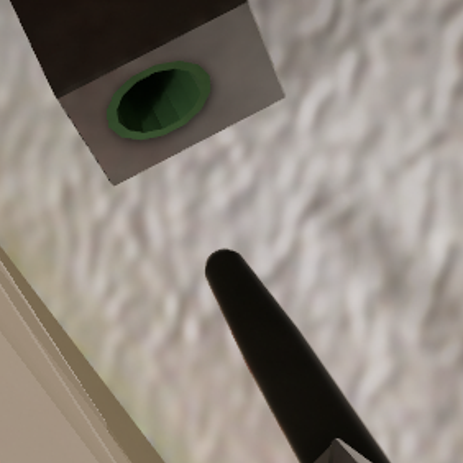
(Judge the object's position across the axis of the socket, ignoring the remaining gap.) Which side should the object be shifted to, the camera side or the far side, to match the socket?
The camera side, 19.8 mm.

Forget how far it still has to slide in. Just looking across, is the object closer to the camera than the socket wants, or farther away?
farther away

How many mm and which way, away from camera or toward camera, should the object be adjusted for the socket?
19.8 mm toward the camera.

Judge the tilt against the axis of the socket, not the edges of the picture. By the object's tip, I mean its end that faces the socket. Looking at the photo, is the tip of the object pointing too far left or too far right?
It's pointing too far left.
